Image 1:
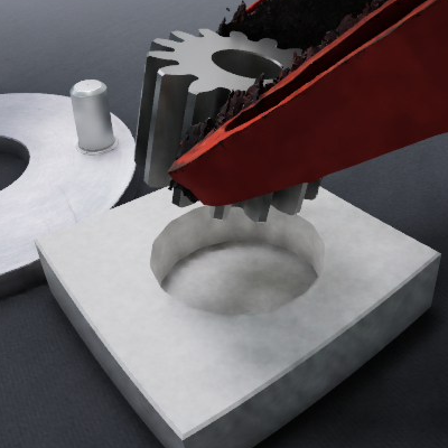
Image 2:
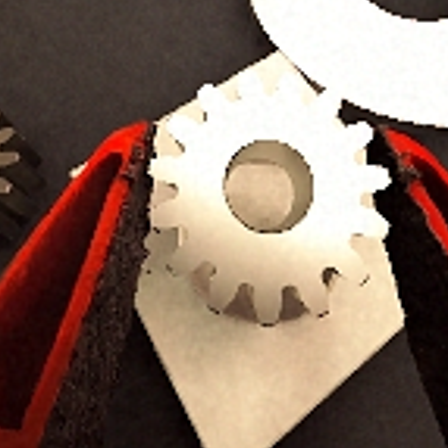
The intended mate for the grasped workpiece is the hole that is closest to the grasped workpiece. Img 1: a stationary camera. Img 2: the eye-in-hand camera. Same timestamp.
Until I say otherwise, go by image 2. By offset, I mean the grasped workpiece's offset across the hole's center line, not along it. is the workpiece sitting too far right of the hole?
no
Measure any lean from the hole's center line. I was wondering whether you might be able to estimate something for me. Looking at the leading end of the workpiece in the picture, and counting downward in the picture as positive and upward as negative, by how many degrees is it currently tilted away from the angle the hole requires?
-13°
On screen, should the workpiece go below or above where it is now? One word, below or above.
below
